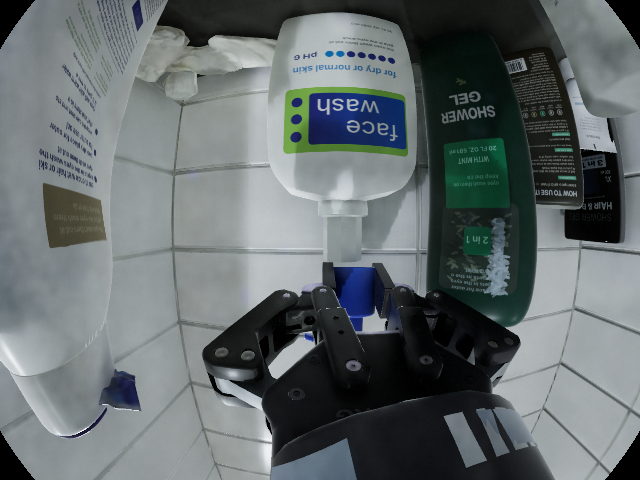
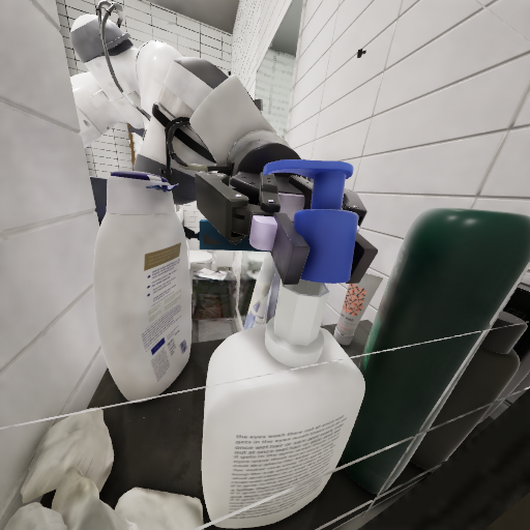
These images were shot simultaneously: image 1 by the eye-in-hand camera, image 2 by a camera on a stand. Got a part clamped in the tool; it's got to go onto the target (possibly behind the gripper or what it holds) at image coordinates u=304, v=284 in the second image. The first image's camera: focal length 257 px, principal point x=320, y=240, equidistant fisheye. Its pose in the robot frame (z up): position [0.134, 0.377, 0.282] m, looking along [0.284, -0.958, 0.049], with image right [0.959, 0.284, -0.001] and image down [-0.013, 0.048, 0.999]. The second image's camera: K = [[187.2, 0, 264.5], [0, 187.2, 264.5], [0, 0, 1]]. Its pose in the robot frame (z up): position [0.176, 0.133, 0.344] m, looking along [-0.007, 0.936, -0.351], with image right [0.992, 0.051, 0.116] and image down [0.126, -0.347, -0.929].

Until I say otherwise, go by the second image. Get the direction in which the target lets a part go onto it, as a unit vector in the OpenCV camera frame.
[-0.12, 0.93, 0.35]
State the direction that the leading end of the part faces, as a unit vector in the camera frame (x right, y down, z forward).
[-0.06, 0.98, 0.20]
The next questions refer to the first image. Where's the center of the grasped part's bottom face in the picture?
x=353, y=267
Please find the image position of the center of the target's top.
x=342, y=260
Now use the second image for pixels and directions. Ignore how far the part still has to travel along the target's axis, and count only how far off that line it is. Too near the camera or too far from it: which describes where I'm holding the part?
Too far from it.
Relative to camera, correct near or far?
Near
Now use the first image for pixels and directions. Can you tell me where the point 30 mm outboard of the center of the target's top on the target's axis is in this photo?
x=341, y=303
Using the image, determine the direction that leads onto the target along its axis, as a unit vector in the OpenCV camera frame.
[0.00, -1.00, -0.05]
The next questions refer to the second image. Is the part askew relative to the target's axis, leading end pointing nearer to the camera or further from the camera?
Nearer
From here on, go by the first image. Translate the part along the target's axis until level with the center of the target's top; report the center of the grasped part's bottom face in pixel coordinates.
x=353, y=260
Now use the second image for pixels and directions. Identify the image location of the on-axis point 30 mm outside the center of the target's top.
x=317, y=225
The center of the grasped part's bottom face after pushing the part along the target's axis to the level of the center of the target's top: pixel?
x=316, y=283
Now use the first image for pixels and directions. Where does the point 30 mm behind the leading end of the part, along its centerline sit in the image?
x=352, y=312
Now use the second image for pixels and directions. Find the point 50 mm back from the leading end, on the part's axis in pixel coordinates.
x=330, y=170
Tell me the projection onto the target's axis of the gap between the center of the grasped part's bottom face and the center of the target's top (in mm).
4.8 mm
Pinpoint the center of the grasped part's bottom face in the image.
x=318, y=275
